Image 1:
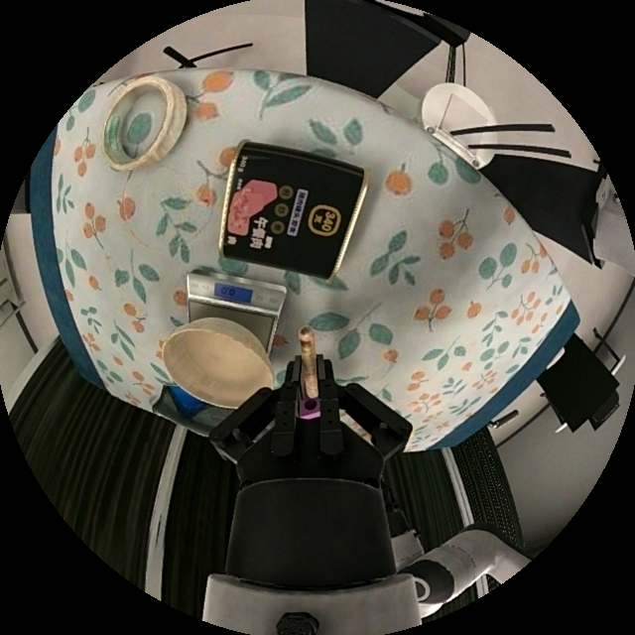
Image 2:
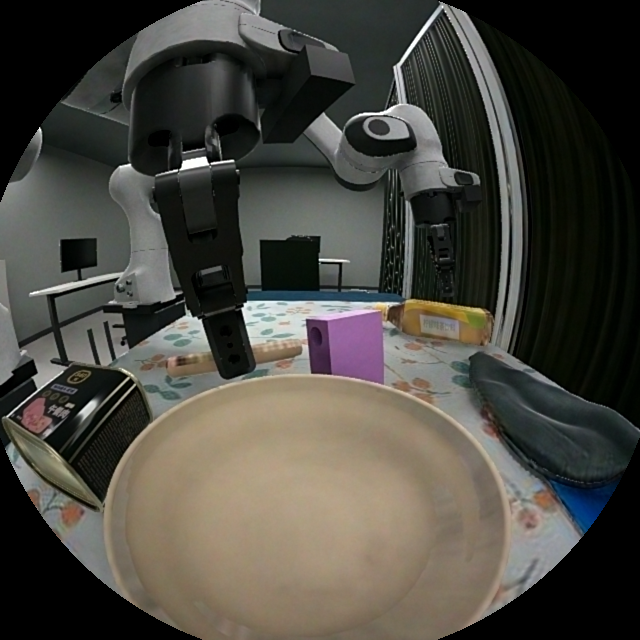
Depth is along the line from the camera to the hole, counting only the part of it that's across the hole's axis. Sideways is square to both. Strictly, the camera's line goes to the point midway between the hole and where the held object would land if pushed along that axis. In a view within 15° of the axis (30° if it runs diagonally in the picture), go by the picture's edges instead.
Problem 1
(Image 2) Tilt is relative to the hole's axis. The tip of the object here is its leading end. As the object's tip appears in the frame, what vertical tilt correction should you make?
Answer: Tip tilted up
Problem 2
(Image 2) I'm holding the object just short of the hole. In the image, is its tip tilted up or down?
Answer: Down
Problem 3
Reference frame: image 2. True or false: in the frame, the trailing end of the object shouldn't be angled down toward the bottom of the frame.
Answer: False
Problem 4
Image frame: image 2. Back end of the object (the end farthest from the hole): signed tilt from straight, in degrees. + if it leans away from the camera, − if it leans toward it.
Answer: 10°
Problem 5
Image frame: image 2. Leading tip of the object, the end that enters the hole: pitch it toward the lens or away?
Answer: Away
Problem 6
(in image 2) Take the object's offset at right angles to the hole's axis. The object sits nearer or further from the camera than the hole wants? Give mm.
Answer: Further, 7.6 mm.
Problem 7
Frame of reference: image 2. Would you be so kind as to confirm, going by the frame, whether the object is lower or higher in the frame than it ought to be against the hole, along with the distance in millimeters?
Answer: Lower, 3.9 mm
